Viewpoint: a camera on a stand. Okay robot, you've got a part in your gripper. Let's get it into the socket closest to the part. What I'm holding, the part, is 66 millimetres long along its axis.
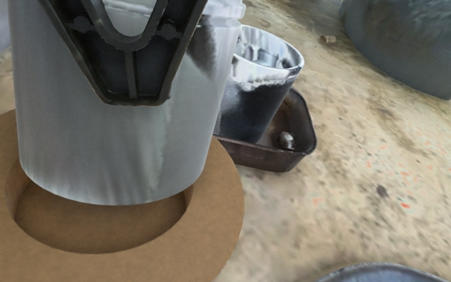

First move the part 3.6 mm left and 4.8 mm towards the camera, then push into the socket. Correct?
Not yet. Tilt the part's top 12 deg towards the camera, pivoting on its lower end. Then make that move, and slide it straight in.
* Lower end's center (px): (121,149)
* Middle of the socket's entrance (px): (109,175)
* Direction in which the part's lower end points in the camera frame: [-0.23, 0.85, 0.47]
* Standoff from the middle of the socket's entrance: 8.5 mm
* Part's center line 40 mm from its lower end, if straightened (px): (128,44)
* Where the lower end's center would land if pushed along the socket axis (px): (120,165)
